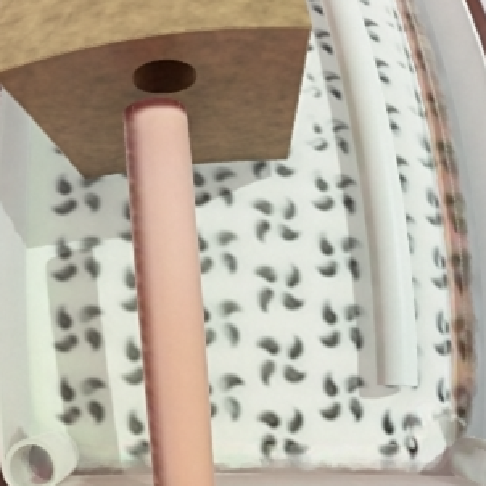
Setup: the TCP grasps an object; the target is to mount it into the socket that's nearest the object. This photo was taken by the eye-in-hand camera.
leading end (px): [154, 111]
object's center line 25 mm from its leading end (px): [161, 197]
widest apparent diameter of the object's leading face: 63 px
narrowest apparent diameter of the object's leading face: 27 px
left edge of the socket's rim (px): [131, 79]
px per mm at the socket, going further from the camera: 2.1
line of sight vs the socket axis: 52°
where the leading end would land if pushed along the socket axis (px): [152, 78]
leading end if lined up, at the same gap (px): [166, 110]
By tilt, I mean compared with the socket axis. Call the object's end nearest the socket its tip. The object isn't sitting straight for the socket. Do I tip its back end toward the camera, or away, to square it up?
Toward
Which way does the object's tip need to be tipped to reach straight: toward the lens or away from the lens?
Away from the lens, by 5°.
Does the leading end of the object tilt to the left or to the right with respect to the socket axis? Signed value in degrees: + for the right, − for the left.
-1
